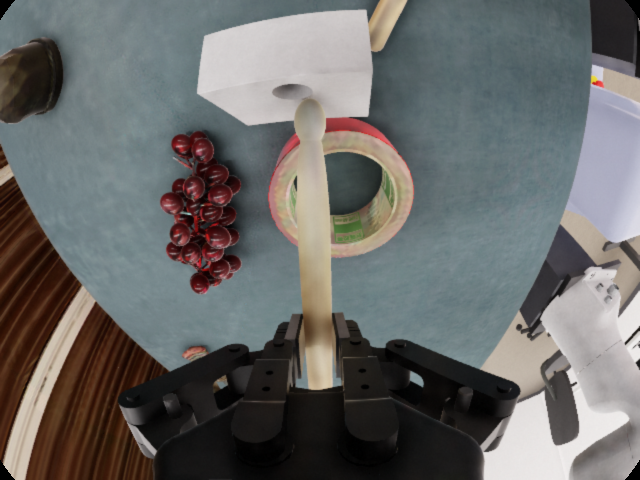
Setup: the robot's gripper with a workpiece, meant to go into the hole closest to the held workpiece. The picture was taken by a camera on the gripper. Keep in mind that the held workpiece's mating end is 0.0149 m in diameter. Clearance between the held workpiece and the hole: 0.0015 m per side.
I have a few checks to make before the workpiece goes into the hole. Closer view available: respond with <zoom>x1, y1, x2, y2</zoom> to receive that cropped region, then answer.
<zoom>220, 70, 380, 230</zoom>
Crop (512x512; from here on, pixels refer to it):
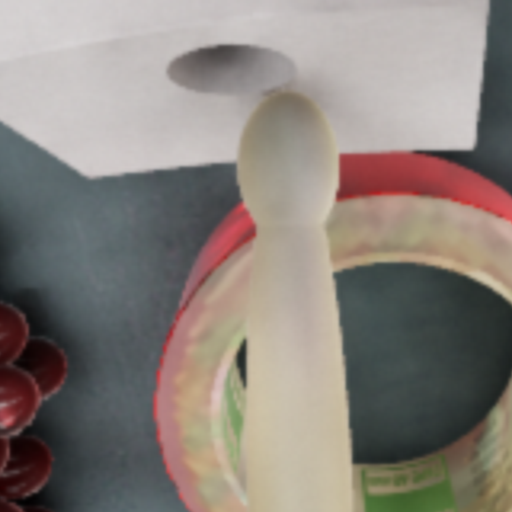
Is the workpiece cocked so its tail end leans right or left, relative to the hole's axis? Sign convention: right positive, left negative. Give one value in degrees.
1
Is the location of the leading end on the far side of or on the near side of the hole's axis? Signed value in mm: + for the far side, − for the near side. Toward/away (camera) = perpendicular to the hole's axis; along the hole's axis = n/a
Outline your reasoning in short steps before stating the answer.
Leading end at [285, 90], hole at [231, 71]
Gap along the axis ≈ 0.4 mm
Pushed straight in, it lands at [285, 88]
Its miss has a component of 18.2 px to the far side
Scale that way ≈ 2.64 px/mm
Offset = 18.2 / 2.64 = 6.9 mm
=> 6.9
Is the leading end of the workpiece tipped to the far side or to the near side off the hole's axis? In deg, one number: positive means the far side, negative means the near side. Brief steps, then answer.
If it were straight, the workpiece would be seen about 67° from end-on
It's seen about 76° from end-on
Its tail end leans 76 - 67 = 9° to the far side, so its leading end points to the near side
=> -9
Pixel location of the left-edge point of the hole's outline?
[166, 73]
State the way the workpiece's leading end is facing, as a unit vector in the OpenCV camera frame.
[-0.03, -0.96, -0.29]
